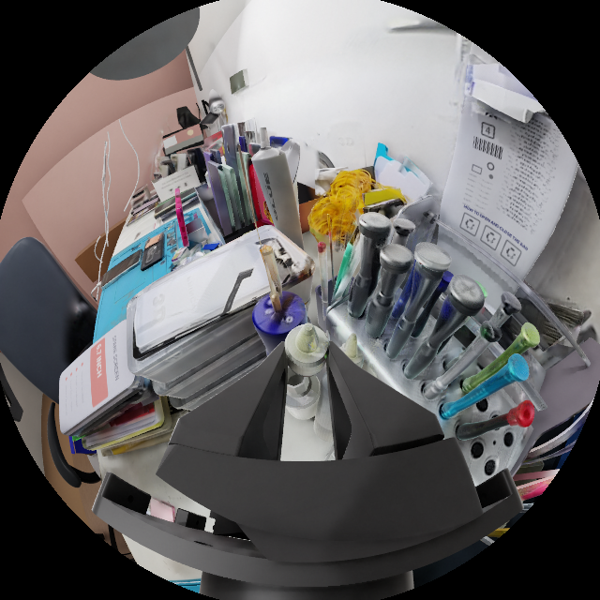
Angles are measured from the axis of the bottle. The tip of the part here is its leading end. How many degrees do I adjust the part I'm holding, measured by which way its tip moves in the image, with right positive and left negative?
4°

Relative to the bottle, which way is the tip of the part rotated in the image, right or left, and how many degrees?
Left, 4 degrees

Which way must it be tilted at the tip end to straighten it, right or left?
right

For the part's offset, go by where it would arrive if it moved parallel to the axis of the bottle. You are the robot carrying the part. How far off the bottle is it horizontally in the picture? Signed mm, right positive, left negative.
+10.9 mm

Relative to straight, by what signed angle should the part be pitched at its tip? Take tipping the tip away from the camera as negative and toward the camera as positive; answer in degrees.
+5°
